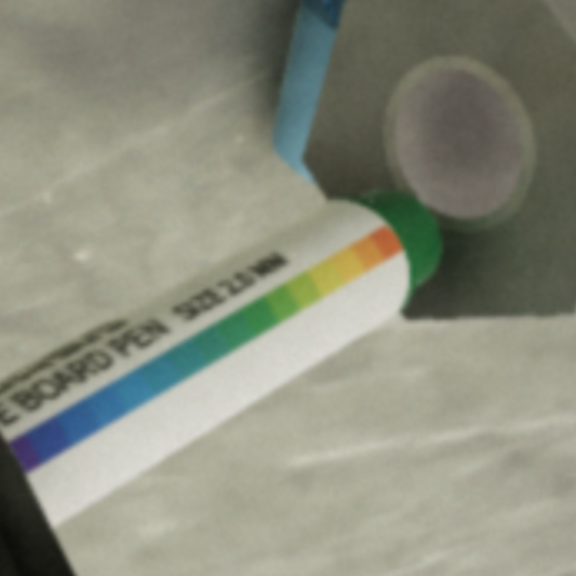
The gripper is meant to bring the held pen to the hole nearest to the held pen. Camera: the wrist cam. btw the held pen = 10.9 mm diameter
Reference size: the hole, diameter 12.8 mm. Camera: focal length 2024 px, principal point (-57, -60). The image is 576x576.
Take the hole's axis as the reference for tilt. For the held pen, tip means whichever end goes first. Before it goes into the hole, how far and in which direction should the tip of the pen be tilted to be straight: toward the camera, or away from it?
2° toward the camera
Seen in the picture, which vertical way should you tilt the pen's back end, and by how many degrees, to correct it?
Up, 9°
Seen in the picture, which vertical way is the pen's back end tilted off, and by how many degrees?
Down, 9°
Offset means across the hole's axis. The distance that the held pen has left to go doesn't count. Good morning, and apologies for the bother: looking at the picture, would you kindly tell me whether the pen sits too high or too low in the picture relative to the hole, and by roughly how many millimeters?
Too low, by 6.4 mm
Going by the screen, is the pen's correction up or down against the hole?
The correction is up on the screen.
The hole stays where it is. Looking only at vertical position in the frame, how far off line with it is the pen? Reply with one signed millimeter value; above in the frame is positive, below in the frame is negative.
-6.4 mm
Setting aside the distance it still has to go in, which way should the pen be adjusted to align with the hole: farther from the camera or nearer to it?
Nearer
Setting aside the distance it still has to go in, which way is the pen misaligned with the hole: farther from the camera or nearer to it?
Farther
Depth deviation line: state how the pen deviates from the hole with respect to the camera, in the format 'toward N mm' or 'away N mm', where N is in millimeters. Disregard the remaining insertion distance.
away 7.0 mm
